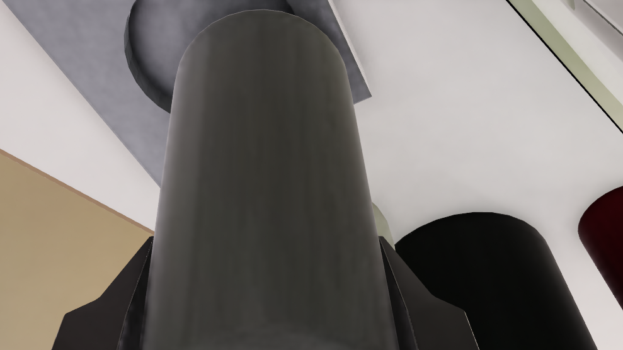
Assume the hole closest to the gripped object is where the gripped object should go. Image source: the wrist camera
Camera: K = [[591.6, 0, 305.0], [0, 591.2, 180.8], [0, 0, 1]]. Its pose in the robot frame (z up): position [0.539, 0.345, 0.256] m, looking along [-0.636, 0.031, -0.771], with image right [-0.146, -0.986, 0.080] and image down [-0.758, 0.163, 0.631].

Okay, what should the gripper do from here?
Move the gripped object 17.6 mm left and 5.0 mm closer to the camera. Then slide it straight in.
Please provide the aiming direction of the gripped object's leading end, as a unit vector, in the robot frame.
[-0.01, -0.01, -1.00]
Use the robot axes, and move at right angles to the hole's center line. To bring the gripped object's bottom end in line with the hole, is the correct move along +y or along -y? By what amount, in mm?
+y, 16.0 mm
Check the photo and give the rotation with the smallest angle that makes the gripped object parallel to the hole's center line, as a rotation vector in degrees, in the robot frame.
[0, 0, 0]
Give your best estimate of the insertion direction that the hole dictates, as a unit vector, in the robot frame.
[0.00, 0.00, -1.00]
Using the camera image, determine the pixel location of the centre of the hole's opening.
(215, 52)
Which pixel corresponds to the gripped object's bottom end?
(262, 88)
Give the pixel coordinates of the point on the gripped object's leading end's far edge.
(259, 156)
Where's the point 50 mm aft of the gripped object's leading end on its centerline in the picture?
(265, 174)
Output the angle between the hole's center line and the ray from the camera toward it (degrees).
27°
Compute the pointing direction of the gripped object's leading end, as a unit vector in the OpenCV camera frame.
[-0.07, -0.63, 0.78]
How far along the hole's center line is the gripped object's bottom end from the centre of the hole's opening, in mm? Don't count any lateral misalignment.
17.0 mm
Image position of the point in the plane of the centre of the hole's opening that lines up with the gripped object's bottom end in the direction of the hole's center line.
(261, 66)
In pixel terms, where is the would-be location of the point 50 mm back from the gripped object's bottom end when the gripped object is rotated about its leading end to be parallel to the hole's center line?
(267, 174)
